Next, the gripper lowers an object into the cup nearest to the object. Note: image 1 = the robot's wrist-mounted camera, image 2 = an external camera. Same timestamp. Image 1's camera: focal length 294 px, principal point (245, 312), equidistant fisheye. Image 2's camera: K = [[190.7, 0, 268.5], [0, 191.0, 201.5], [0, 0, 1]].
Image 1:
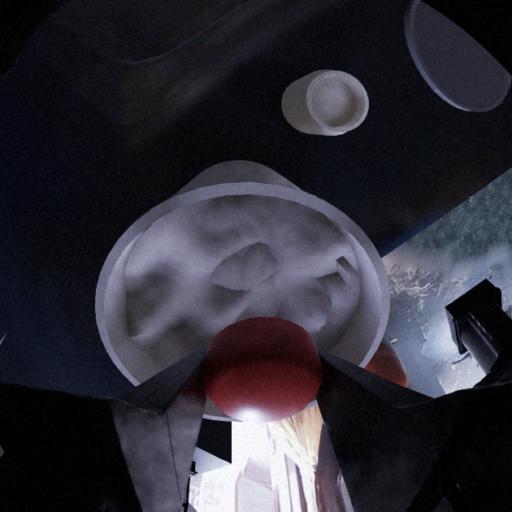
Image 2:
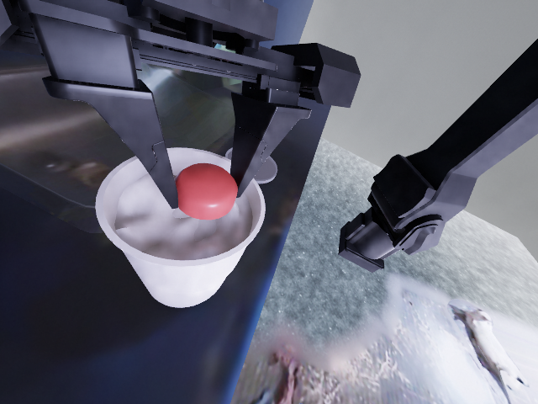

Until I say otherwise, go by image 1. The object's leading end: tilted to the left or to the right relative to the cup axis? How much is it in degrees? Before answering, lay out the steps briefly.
Leading end at (261, 360)
10 mm back along its center line: (263, 381)
If it were straight, that would be at (263, 380)
The difference has a component of 0.3 px to the left
At about 2.85 px/mm, that's 0.3 / 2.85 = 0.1 mm
Its rear end leans asin(0.1 / 10) = 1° that way, so its leading end points to the right
Final answer: 1° right
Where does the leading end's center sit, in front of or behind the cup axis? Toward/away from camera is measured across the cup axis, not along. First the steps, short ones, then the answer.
Image 1: leading end at (261, 360), cup at (244, 339)
Image 2: leading end at (206, 196), cup at (193, 193)
Let g be the gap along the axis, d the offset away from image 1's camera, and s the offset to the right in image 1
s ≈ 5.7 mm
In image 1 it looks 8.2 mm out along the axis: 0.67 g + 0.74 d - 0.03 s = 8.2
In image 2 it looks -1.3 mm out along the axis: 0.68 g - 0.67 d + 0.3 s = -1.3
Solving: g = 3.6 mm, d = 8.1 mm
Final answer: behind
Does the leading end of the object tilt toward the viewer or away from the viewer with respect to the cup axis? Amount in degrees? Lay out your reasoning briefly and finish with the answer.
Leading end at (261, 360)
10 mm back along its center line: (263, 381)
If it were straight, that would be at (263, 380)
The difference has a component of 0.3 px away from the viewer
At about 1.8 px/mm, that's 0.3 / 1.8 = 0.2 mm
Its rear end leans asin(0.2 / 10) = 1° that way, so its leading end points toward the viewer
Final answer: 1° toward
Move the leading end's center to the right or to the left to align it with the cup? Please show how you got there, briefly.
Leading end at (261, 360), cup at (244, 339)
Gap along the axis ≈ 3.6 mm
Pushed straight in, it lands at (260, 353)
Its miss has a component of 15.1 px to the right
Scale that way ≈ 2.67 px/mm
Offset = 15.1 / 2.67 = 5.7 mm
Final answer: left
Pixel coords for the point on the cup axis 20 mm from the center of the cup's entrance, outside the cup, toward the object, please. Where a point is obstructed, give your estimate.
(246, 381)
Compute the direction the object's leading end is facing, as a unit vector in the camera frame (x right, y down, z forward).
[-0.03, -0.61, 0.79]
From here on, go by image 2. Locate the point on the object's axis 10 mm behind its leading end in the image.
(207, 186)
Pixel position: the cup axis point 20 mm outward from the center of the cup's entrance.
(195, 173)
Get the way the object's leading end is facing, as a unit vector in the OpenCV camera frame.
[-0.32, 0.63, 0.71]
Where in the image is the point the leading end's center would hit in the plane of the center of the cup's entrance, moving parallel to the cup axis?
(205, 199)
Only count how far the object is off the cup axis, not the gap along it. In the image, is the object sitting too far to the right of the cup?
Yes
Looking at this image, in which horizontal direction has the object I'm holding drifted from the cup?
To the right.
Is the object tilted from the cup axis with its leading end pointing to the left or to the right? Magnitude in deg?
0°
